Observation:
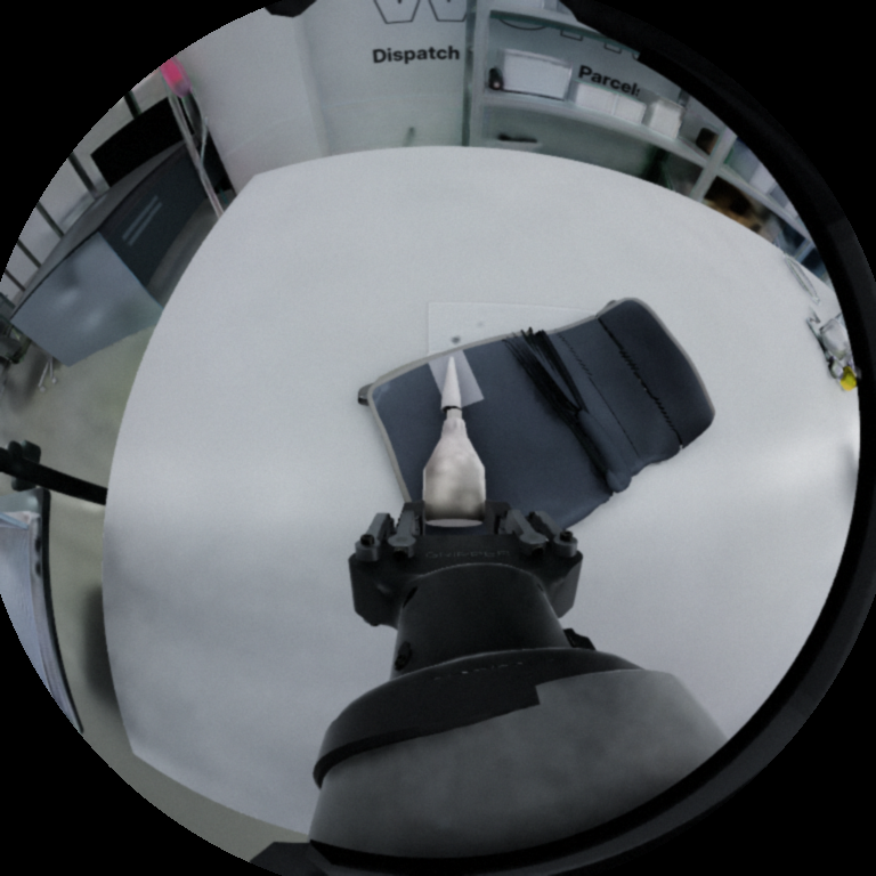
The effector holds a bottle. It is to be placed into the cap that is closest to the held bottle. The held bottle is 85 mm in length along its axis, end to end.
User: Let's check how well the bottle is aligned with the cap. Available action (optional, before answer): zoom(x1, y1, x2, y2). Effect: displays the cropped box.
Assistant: zoom(380, 370, 500, 490)
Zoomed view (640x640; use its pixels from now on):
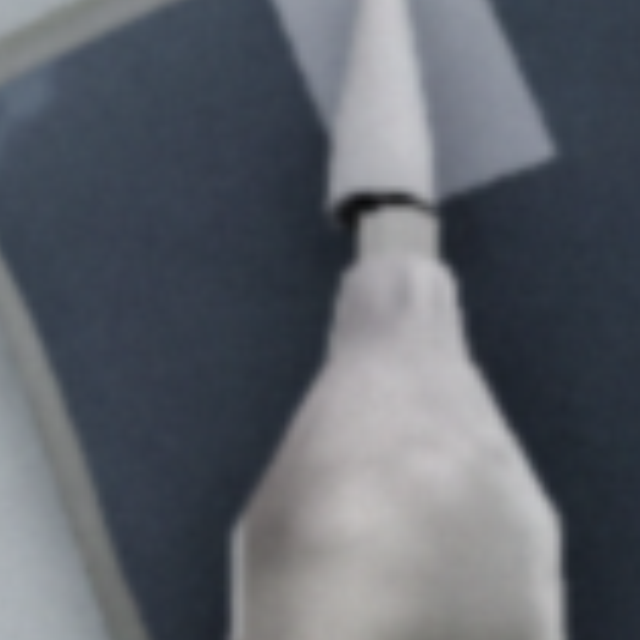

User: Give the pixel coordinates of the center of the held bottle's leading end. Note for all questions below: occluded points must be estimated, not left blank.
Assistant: (397, 224)

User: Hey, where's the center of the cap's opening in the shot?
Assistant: (381, 215)

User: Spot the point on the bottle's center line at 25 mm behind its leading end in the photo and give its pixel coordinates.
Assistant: (398, 383)

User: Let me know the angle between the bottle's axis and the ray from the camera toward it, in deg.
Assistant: 62

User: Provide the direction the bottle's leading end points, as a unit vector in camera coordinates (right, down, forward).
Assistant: [0.02, -0.92, 0.39]

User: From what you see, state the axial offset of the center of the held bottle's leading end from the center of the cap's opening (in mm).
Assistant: 2.5

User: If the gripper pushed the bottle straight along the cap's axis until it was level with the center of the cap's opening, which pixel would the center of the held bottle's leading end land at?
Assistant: (397, 209)

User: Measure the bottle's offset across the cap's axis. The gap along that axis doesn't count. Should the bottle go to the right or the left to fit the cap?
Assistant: It should go to the left.

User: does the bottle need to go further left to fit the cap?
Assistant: yes

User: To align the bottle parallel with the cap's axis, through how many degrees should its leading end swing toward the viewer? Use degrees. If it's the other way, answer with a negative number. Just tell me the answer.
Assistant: 1

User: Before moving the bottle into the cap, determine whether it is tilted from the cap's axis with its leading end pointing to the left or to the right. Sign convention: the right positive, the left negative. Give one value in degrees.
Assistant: -1
